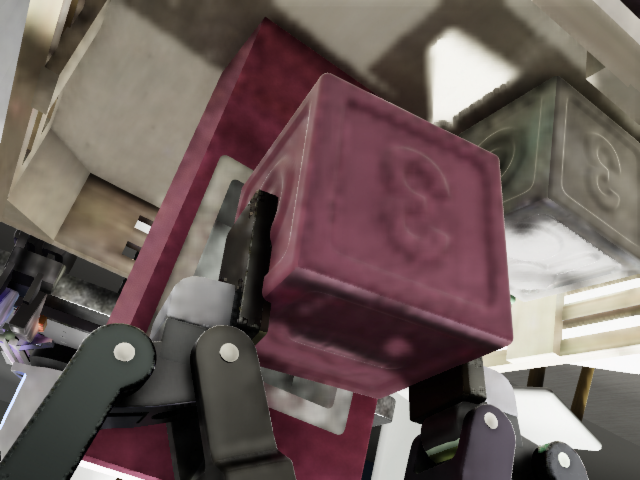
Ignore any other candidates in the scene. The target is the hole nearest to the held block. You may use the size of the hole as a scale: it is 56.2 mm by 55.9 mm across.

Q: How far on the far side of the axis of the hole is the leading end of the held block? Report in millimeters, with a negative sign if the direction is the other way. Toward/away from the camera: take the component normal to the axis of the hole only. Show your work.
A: Leading end at (307, 291), hole at (281, 292)
Gap along the axis ≈ 12.8 mm
Pushed straight in, it lands at (286, 300)
Its miss has a component of 1.3 px further from the camera
Scale that way ≈ 2.73 px/mm
Offset = 1.3 / 2.73 = 0.5 mm
So: +0.5
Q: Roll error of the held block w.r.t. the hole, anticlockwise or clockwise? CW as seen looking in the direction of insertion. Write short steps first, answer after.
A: Across its leading end, its midline runs from (223, 262) to (382, 316)
Matched to the hole, that would run from (225, 255) to (382, 324)
So it's rolled about 5° anticlockwise
So: Anticlockwise
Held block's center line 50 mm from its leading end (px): (405, 211)
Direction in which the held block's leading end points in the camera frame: [-0.47, 0.43, 0.77]
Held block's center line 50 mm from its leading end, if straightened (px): (420, 243)
